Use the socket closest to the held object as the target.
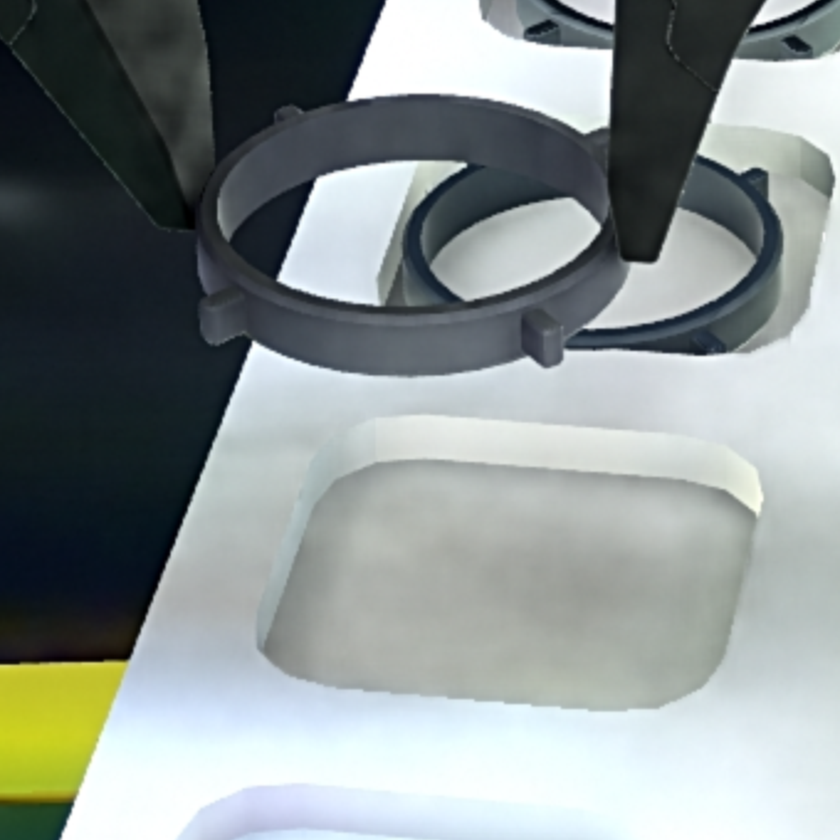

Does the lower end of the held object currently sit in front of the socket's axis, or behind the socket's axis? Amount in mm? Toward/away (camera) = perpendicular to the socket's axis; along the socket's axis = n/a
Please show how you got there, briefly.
Bottom at [416, 260], socket at [511, 557]
Gap along the axis ≈ 37.5 mm
Pushed straight in, it lands at [429, 545]
Its miss has a component of 15.3 px away from the viewer
Scale that way ≈ 5.25 px/mm
Offset = 15.3 / 5.25 = 2.9 mm
Answer: Behind, 2.9 mm

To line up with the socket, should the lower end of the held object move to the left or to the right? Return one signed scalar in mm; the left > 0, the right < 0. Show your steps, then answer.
Bottom at [416, 260], socket at [511, 557]
Gap along the axis ≈ 37.5 mm
Pushed straight in, it lands at [429, 545]
Its miss has a component of 81.8 px to the left
Scale that way ≈ 9.01 px/mm
Offset = 81.8 / 9.01 = 9.1 mm
Answer: -9.1
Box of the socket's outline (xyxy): [228, 407, 778, 722]
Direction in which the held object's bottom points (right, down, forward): [0.00, 0.81, 0.58]
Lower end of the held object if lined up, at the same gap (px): [502, 272]
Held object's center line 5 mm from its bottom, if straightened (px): [414, 220]
